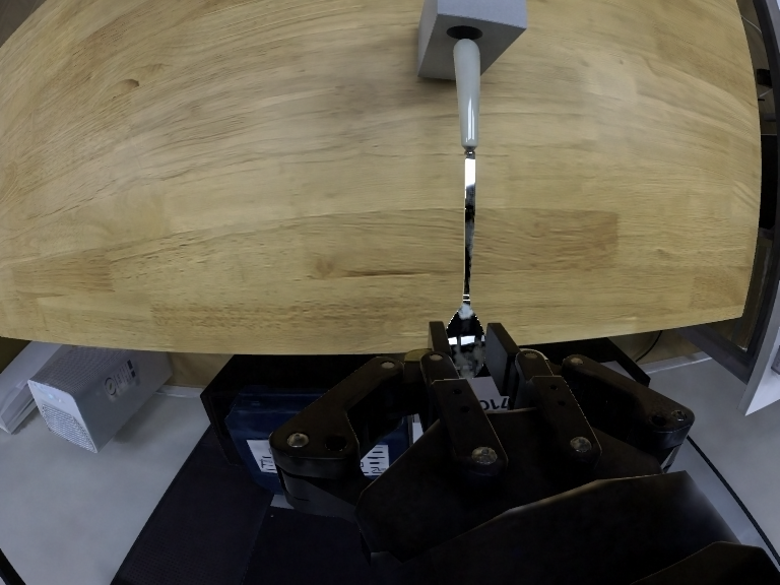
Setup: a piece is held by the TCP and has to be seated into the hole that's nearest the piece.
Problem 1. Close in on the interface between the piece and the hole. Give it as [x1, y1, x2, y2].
[400, 0, 540, 140]
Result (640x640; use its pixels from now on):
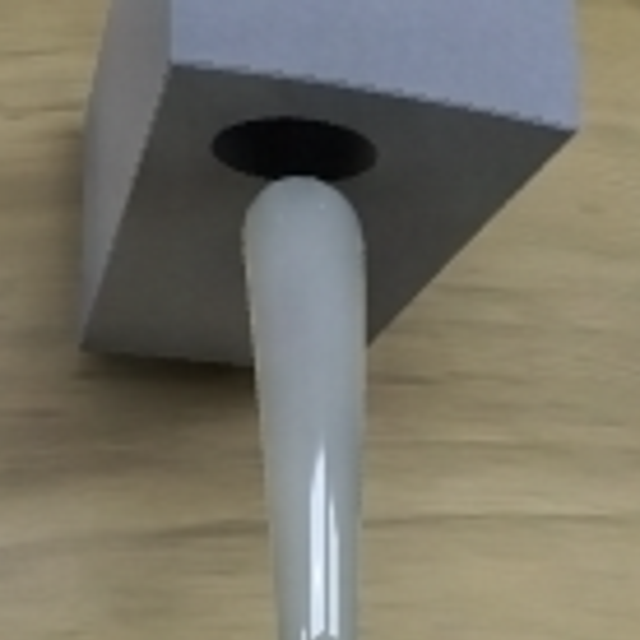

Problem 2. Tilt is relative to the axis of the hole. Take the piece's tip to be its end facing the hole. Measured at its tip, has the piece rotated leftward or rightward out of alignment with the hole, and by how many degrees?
Leftward, 3°

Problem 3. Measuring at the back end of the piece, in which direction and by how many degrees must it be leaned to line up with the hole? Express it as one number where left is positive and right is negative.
+3°

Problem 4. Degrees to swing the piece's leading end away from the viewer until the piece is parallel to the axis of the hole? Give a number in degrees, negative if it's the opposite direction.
-6

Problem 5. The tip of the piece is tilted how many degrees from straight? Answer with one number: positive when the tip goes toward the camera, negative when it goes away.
-6°
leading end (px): [300, 182]
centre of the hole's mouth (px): [294, 151]
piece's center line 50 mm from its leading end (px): [316, 574]
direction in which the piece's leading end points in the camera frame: [0.01, -0.98, -0.22]
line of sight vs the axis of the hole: 64°
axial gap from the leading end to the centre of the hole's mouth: 3.5 mm
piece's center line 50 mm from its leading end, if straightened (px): [293, 583]
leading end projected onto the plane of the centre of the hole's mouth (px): [299, 157]
